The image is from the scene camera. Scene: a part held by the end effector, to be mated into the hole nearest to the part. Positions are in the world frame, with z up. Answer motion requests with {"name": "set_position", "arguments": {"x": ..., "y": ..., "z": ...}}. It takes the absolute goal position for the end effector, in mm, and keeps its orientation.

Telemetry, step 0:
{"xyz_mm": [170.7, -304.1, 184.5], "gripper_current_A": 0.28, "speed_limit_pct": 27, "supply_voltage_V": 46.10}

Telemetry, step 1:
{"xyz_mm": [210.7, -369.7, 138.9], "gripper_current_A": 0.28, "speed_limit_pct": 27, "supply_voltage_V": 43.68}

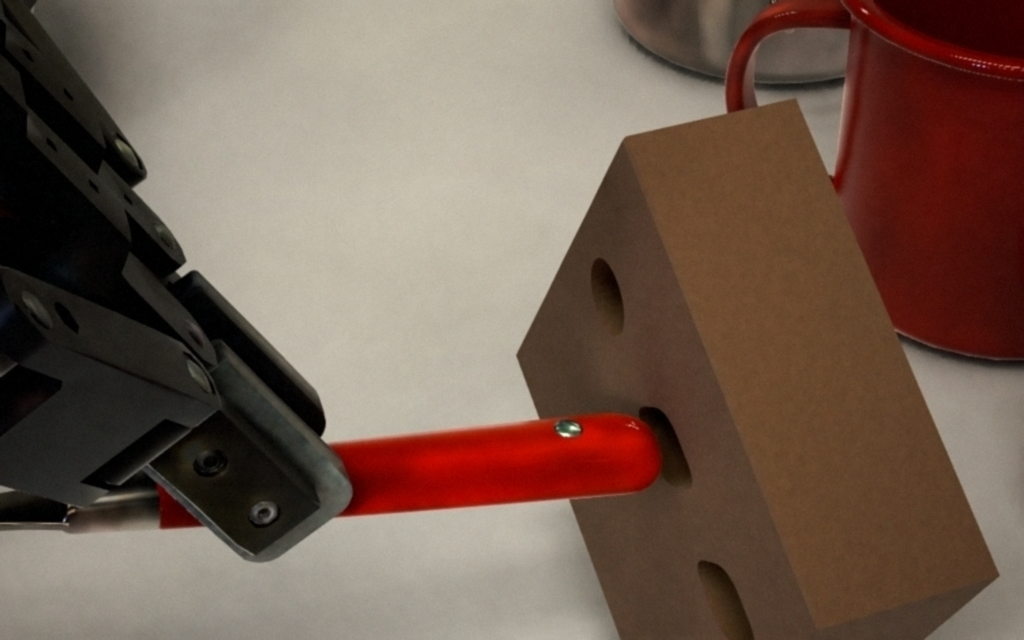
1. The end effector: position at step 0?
[170.7, -304.1, 184.5]
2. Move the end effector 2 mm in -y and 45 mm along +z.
{"name": "set_position", "arguments": {"x": 210.7, "y": -371.7, "z": 183.9}}
